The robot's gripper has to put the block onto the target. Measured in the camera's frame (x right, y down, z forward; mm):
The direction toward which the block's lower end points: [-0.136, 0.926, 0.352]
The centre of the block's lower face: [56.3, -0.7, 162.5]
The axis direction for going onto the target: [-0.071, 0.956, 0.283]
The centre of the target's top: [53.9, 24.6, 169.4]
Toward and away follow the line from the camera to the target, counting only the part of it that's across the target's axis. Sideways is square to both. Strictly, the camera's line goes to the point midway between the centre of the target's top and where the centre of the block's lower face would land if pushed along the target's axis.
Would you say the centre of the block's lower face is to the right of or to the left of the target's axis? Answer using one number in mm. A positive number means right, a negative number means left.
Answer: 0.3

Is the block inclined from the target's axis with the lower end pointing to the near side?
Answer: no

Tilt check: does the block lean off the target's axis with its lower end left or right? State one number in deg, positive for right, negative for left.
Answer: -5

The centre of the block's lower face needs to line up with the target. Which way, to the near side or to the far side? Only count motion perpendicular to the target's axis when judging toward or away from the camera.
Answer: near side
